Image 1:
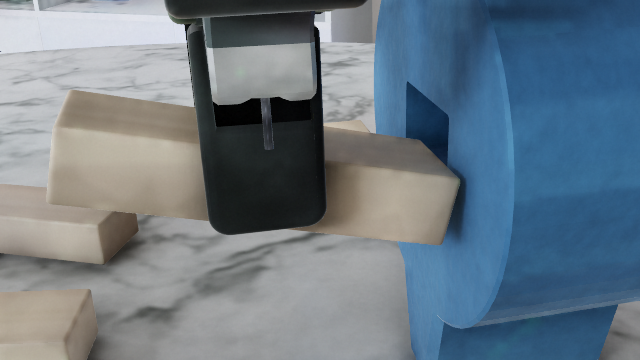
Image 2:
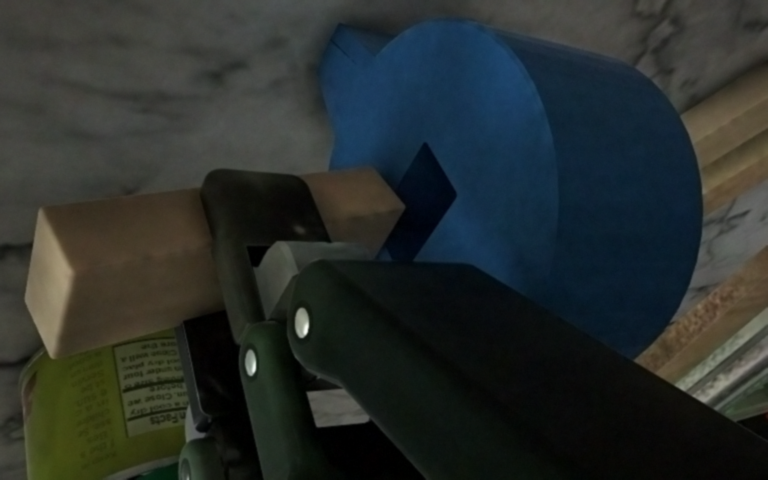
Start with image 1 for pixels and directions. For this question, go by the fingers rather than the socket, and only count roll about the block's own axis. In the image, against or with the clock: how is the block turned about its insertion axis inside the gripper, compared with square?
against the clock
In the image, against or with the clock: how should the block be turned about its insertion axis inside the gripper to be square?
with the clock
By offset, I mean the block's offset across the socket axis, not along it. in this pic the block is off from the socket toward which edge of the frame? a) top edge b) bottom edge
b
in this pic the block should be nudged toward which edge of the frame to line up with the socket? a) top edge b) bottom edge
a
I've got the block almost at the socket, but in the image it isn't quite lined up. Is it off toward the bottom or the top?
bottom
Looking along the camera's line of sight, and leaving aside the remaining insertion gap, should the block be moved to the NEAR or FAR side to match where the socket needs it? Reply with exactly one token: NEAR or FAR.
FAR
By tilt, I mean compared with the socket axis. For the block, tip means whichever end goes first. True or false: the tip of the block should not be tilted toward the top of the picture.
False
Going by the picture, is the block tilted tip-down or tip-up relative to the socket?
tip-down
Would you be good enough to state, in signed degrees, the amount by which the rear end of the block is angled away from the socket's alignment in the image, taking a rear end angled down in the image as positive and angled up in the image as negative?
-13°
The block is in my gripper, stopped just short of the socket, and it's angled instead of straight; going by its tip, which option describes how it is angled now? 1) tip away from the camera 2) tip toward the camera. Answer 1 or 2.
1
